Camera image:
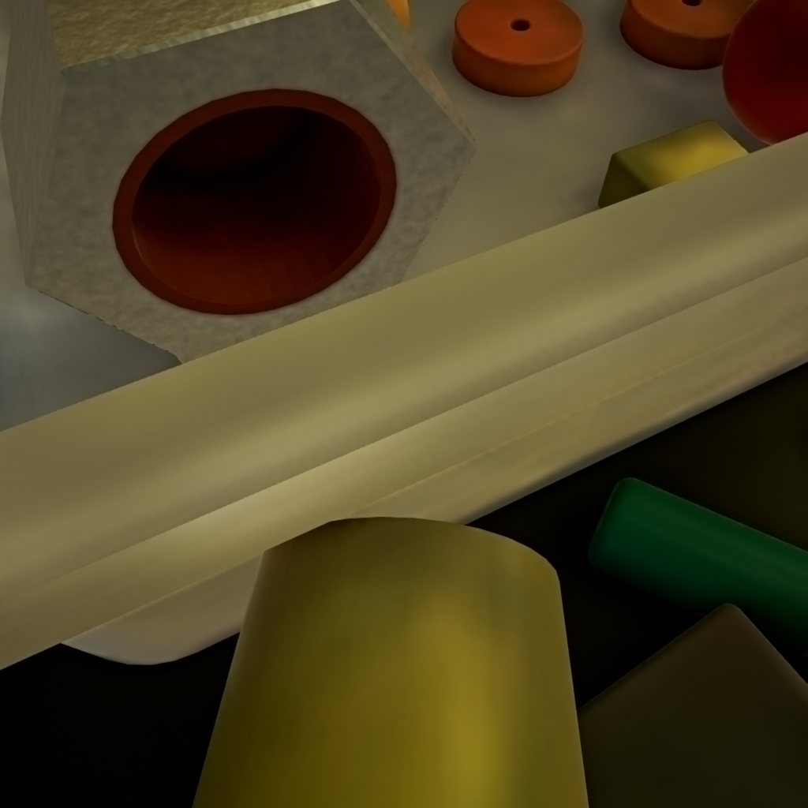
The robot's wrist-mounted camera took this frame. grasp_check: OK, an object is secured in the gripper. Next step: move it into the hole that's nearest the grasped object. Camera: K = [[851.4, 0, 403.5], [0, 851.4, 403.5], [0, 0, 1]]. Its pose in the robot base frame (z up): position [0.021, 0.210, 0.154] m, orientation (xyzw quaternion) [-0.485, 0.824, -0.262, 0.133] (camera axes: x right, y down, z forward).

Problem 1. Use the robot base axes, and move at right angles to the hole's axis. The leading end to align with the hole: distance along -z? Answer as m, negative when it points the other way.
0.006
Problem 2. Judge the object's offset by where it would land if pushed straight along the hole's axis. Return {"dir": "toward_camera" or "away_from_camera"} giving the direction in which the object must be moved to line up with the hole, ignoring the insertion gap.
{"dir": "away_from_camera"}
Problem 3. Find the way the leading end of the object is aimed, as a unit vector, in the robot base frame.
[0.83, -0.55, 0.03]
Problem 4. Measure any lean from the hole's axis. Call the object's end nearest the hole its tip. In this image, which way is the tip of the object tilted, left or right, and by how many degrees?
Right, 24 degrees
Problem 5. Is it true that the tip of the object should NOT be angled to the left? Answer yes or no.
no
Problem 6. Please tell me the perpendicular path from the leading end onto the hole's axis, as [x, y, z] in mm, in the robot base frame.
[-0.1, -0.5, -6.5]
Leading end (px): [408, 581]
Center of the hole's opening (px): [261, 215]
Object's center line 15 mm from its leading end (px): [398, 725]
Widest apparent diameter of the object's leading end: 301 px
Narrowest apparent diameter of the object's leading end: 111 px
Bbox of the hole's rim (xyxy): [132, 106, 380, 304]
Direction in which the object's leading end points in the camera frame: [0.07, -0.84, 0.54]
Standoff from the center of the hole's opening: 0.066 m
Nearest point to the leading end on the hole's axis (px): [410, 601]
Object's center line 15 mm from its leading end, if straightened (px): [461, 716]
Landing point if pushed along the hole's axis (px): [253, 184]
